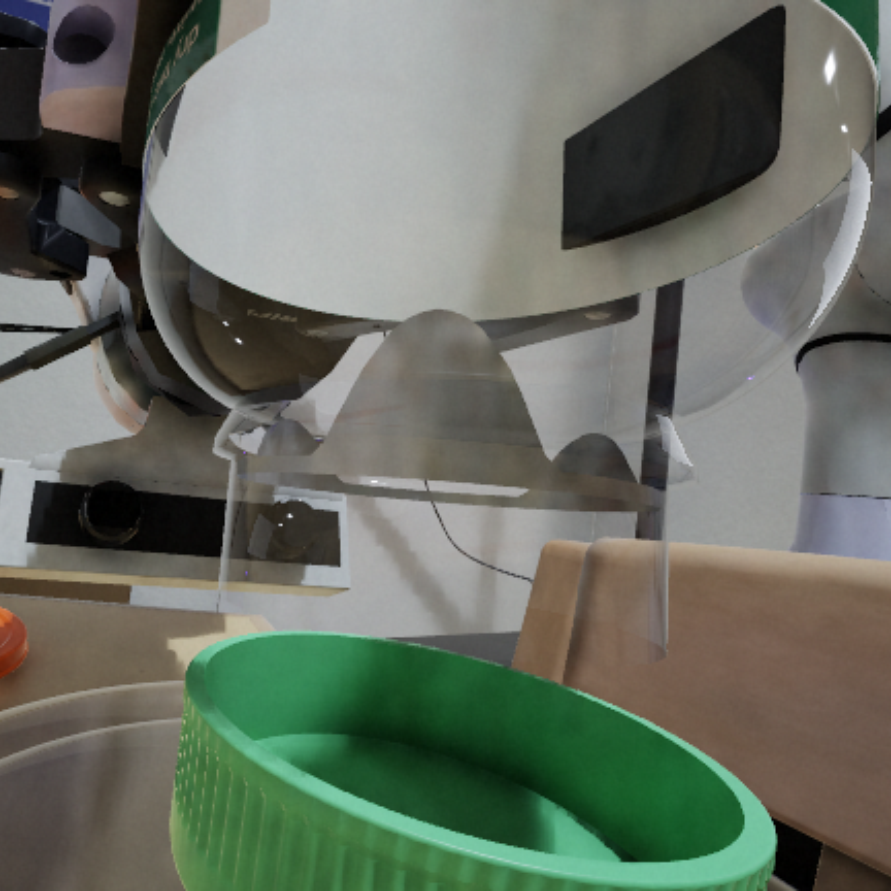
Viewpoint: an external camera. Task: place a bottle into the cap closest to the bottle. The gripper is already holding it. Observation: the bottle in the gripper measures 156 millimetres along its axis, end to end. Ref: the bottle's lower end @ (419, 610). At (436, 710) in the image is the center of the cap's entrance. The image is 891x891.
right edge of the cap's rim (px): (723, 781)
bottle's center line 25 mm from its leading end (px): (431, 413)
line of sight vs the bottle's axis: 83°
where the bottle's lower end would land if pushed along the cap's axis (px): (408, 693)
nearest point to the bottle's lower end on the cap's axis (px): (447, 621)
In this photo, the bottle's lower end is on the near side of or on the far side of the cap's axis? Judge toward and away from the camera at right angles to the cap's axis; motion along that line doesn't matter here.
far side
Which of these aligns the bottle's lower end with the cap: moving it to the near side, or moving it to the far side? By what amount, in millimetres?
3.5 mm to the near side
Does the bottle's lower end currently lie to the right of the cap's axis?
no
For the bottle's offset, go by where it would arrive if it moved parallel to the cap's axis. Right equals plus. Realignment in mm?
3.4 mm
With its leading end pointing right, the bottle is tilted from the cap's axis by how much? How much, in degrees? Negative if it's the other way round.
3
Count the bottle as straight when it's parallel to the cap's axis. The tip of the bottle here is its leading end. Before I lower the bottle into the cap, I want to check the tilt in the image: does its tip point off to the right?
Yes
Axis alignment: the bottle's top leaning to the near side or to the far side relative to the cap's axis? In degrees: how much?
3° to the far side
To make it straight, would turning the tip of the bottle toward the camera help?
No
